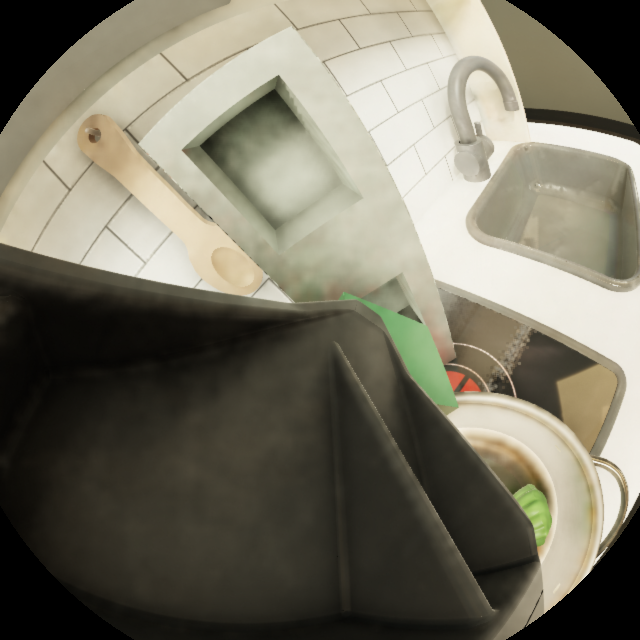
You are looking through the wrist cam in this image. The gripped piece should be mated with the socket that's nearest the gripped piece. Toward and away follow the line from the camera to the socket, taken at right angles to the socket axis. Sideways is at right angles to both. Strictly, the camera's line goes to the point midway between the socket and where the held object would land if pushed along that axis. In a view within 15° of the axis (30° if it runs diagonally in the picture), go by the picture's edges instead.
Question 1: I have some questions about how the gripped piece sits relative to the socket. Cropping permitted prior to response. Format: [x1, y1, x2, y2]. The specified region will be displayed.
[240, 160, 510, 430]
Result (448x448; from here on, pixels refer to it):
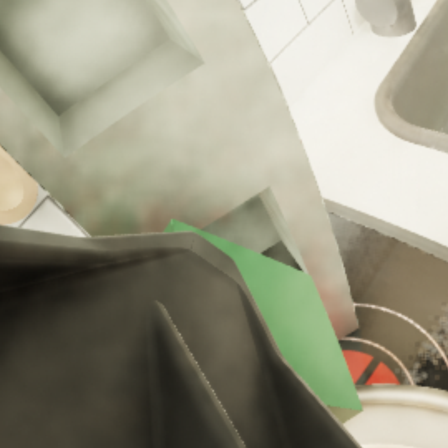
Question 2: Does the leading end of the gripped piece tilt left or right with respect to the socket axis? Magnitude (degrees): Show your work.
Leading end at (216, 288)
10 mm back along its center line: (223, 321)
If it were straight, that would be at (231, 319)
The difference has a component of 7.7 px left
At about 4.56 px/mm, that's 7.7 / 4.56 = 1.7 mm
Its back end leans asin(1.7 / 10) = 10° that way, so its leading end points right
So: Right, 10°
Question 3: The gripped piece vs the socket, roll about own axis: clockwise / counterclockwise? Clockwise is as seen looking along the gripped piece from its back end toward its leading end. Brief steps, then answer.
Across its leading end, its midline runs from (142, 263) to (277, 309)
Matched to the socket, that would run from (176, 234) to (245, 329)
So it's rolled about 31° counterclockwise
So: Counterclockwise
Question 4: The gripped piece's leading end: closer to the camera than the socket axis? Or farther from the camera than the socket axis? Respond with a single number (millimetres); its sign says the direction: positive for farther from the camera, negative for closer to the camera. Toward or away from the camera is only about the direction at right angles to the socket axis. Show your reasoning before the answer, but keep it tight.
Leading end at (216, 288), socket at (245, 273)
Gap along the axis ≈ 8.3 mm
Pushed straight in, it lands at (204, 265)
Its miss has a component of 27.0 px closer to the camera
Scale that way ≈ 2.58 px/mm
Offset = 27.0 / 2.58 = 10.5 mm
So: -10.5
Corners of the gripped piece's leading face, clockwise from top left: (172, 218), (310, 275), (246, 338), (116, 300)
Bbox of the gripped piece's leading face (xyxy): [116, 218, 310, 338]
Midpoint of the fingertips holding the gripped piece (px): (156, 291)
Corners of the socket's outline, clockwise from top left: (154, 258), (269, 186), (313, 285), (225, 338)
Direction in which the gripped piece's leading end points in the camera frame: [-0.03, -0.69, 0.73]
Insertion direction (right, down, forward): [-0.20, -0.65, 0.73]
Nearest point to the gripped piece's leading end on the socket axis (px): (257, 295)
